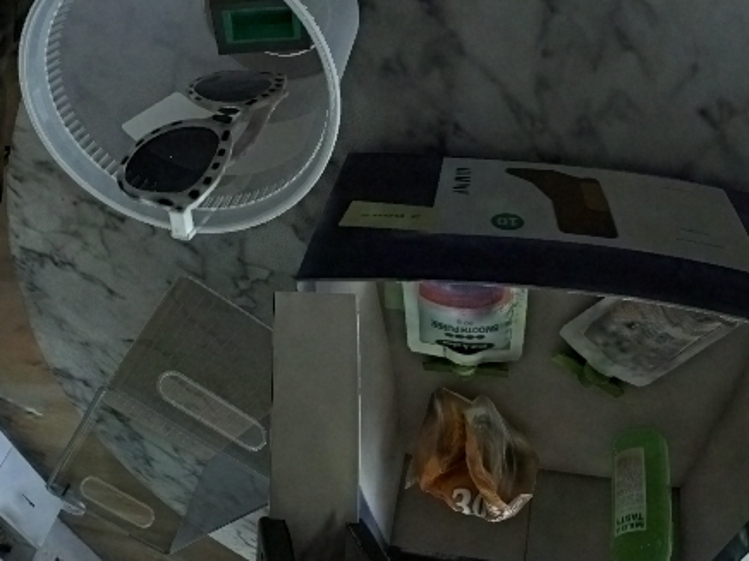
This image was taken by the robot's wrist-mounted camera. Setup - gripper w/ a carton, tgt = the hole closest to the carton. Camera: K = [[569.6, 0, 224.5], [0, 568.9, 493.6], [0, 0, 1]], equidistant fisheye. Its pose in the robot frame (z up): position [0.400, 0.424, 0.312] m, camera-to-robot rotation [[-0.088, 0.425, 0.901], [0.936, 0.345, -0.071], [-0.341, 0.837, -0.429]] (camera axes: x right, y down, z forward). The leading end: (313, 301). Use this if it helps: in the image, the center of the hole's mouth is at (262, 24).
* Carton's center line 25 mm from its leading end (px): (314, 374)
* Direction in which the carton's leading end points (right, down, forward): [0.03, -1.00, 0.08]
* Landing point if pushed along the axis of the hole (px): (285, 39)

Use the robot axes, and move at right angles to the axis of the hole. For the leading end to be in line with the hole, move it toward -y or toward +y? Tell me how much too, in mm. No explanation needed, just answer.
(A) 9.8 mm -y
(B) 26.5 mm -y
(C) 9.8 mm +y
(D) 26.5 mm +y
A

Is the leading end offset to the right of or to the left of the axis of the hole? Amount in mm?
Right, 9.3 mm

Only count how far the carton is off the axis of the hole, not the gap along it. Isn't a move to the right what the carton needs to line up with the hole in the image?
No

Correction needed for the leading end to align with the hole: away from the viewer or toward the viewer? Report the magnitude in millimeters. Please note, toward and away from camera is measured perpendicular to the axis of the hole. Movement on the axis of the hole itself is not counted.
Toward, 10.1 mm

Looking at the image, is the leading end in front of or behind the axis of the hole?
Behind

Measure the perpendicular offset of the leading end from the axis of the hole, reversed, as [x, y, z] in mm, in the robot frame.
[-7.2, -9.8, 6.4]

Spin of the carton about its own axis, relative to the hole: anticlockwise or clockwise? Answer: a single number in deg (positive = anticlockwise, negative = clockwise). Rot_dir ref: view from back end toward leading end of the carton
-3

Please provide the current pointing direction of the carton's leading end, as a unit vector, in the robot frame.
[-0.36, -0.32, -0.88]

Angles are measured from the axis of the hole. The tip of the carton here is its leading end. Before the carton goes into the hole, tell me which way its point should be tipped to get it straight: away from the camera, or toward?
Away

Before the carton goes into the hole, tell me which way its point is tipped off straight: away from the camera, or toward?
Toward

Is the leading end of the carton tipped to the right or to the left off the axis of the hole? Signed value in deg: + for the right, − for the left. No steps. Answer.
3
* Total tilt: 5 deg
